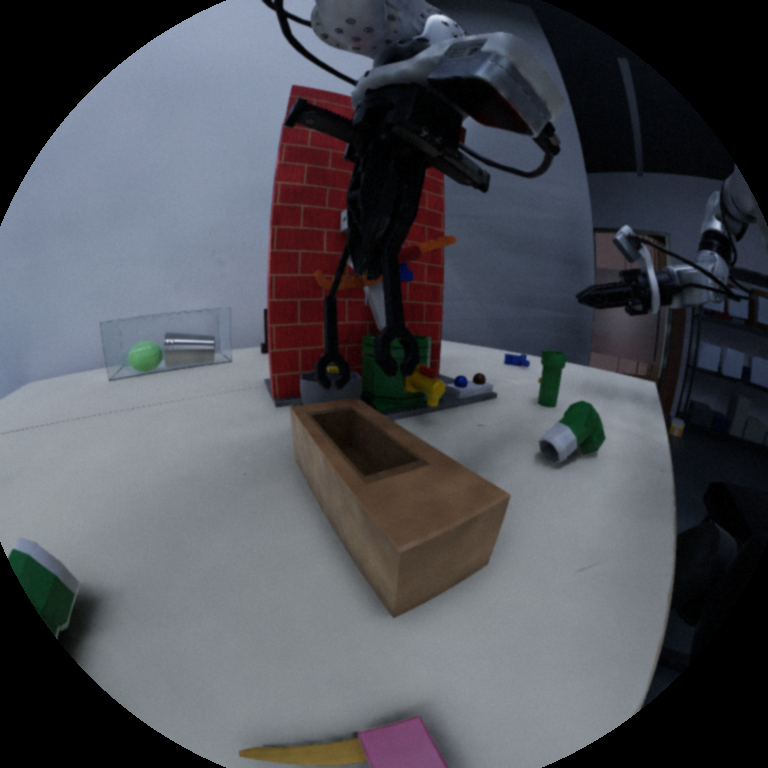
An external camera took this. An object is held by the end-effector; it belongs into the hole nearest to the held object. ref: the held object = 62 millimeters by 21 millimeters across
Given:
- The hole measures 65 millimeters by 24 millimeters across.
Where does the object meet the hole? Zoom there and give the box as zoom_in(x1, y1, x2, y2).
zoom_in(230, 180, 560, 510)
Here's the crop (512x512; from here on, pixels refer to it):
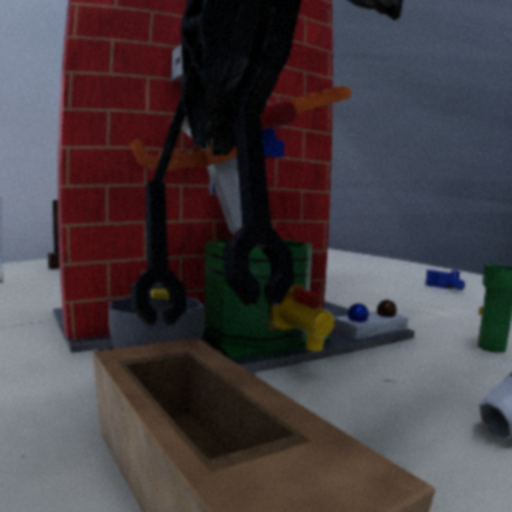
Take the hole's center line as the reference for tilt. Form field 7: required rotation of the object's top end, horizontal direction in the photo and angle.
Right, 4°
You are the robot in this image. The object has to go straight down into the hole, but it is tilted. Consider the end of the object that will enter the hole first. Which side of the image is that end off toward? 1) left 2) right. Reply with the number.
2
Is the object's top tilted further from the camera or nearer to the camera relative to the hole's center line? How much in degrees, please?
20 degrees further
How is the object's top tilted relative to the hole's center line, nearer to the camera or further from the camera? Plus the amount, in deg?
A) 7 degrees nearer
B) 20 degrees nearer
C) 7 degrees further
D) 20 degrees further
D
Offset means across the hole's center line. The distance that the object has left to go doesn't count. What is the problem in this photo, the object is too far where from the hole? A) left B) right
B
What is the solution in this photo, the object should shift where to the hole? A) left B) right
A
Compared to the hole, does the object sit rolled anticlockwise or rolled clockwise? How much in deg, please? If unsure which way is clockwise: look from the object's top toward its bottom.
8 degrees anticlockwise
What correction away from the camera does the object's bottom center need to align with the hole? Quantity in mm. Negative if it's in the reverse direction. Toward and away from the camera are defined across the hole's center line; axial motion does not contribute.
-16
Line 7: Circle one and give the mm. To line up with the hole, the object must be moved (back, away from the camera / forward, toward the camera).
Forward, toward the camera, 16 mm
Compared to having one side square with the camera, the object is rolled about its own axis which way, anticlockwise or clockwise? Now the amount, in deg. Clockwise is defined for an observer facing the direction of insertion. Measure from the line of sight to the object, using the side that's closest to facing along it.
33 degrees anticlockwise
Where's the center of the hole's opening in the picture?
(195, 395)
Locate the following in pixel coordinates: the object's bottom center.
(203, 317)
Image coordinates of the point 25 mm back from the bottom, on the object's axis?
(198, 240)
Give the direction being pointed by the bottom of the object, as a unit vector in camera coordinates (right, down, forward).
[0.07, 0.99, -0.09]
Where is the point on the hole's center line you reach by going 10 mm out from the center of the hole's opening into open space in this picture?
(195, 363)
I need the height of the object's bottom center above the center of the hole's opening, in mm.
20
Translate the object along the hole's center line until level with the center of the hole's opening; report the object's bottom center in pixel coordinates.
(203, 375)
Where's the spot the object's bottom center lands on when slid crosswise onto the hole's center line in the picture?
(195, 331)
